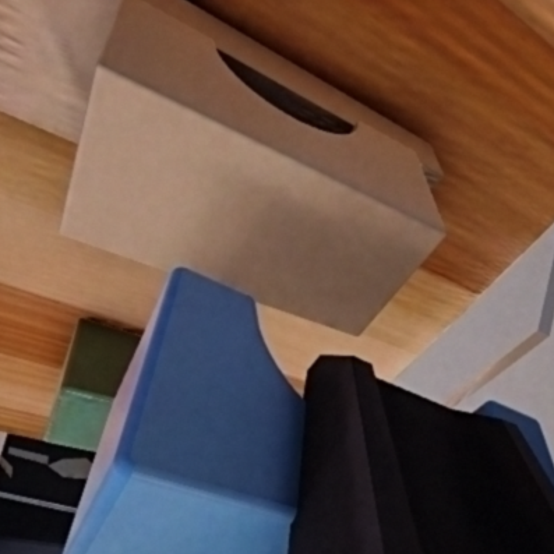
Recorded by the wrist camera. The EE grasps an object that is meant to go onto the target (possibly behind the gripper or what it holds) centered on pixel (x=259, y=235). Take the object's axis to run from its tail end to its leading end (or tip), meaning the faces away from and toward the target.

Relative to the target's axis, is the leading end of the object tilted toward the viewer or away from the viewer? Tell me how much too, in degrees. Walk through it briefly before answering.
If it were straight, the object would be seen about 54° from end-on
It's seen about 51° from end-on
Its tail end leans 54 - 51 = 3° toward the viewer, so its leading end points away from the viewer
So: 3° away
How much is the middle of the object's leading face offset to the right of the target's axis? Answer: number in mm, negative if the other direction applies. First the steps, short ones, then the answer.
Leading end at (330, 407), target at (259, 235)
Gap along the axis ≈ 29.8 mm
Pushed straight on, it lands at (314, 282)
Its miss has a component of 50.3 px to the right
Scale that way ≈ 5.49 px/mm
Offset = 50.3 / 5.49 = 9.2 mm
So: 9.2
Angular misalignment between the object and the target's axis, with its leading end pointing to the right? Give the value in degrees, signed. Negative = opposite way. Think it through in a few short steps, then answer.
Leading end at (330, 407)
10 mm back along its center line: (332, 460)
If it were straight, that would be at (338, 462)
The difference has a component of 6.1 px to the left
At about 6.9 px/mm, that's 6.1 / 6.9 = 0.9 mm
Its tail end leans asin(0.9 / 10) = 5° that way, so its leading end points to the right
So: 5
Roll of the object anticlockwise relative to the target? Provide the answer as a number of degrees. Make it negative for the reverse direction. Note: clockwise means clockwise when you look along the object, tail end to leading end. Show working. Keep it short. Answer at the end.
Across its leading end, its midline runs from (140, 336) to (477, 461)
Matched to the target, that would run from (140, 337) to (477, 461)
So it's rolled about 0°
So: 0
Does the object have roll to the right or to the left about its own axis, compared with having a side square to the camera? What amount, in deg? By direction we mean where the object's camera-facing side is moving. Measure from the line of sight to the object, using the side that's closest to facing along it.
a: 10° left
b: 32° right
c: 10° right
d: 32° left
b
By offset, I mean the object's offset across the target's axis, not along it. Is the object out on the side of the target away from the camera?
Yes
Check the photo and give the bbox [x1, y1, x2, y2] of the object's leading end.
[114, 258, 541, 497]
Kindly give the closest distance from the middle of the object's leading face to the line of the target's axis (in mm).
14.7
